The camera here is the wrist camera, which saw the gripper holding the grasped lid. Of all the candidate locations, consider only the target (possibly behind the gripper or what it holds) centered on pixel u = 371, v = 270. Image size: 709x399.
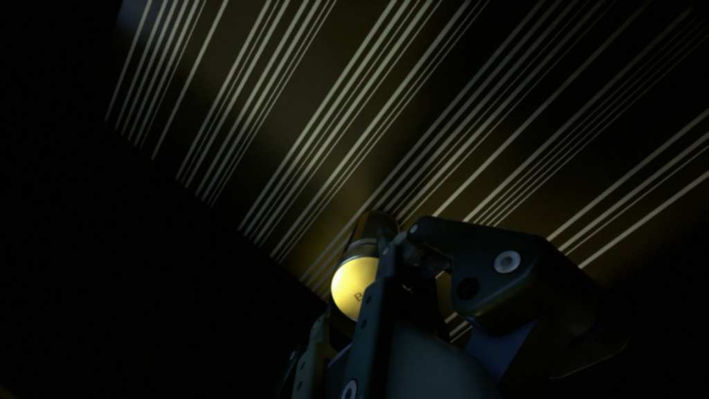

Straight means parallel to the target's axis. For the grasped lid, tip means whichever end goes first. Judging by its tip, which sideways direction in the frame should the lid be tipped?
Right
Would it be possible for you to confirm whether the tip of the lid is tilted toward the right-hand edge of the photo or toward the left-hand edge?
It is tilted toward the left-hand edge.
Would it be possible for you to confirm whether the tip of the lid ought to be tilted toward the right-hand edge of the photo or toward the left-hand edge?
It ought to be tilted toward the right-hand edge.
